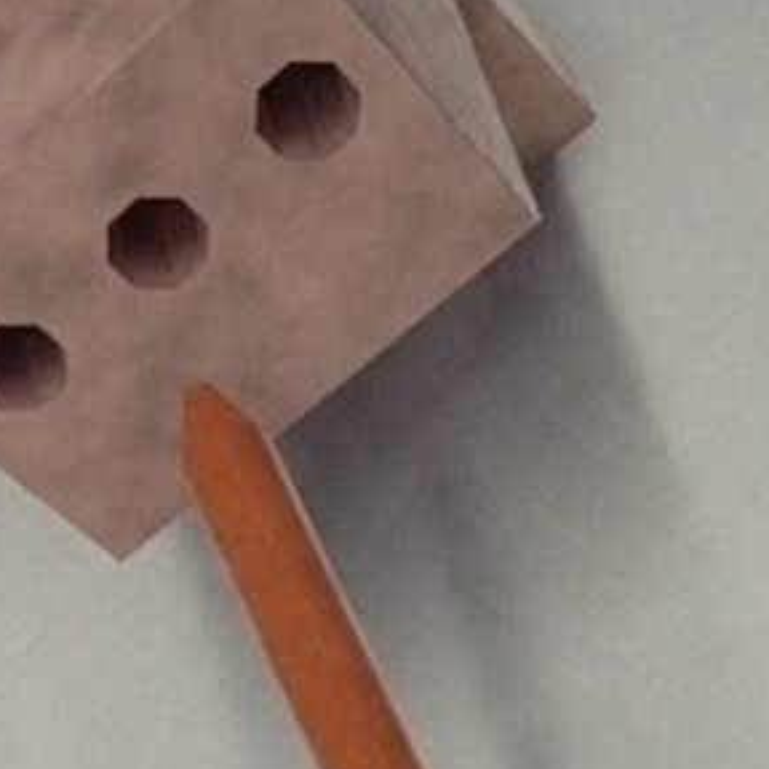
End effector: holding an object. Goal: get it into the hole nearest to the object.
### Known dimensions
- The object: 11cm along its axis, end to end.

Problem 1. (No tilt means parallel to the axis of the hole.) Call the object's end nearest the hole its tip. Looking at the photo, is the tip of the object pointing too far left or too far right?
It's pointing too far left.

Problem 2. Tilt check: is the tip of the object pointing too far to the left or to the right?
left

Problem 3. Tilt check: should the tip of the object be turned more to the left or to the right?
right

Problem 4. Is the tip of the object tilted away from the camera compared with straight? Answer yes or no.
no

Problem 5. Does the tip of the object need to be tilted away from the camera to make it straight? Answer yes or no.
yes
